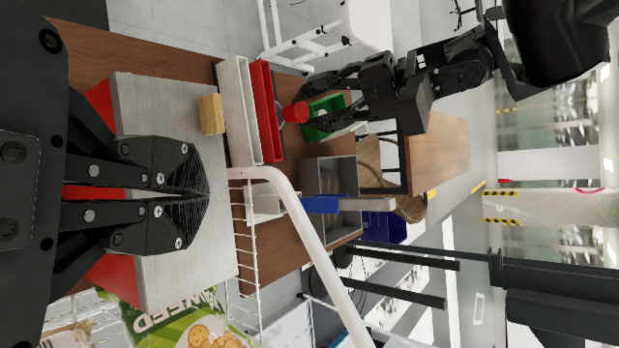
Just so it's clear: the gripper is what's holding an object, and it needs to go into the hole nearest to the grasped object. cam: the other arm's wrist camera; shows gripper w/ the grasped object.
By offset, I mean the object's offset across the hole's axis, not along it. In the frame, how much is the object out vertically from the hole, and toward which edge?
3 mm, toward the bottom edge
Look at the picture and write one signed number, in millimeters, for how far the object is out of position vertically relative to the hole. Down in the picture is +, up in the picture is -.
+3 mm
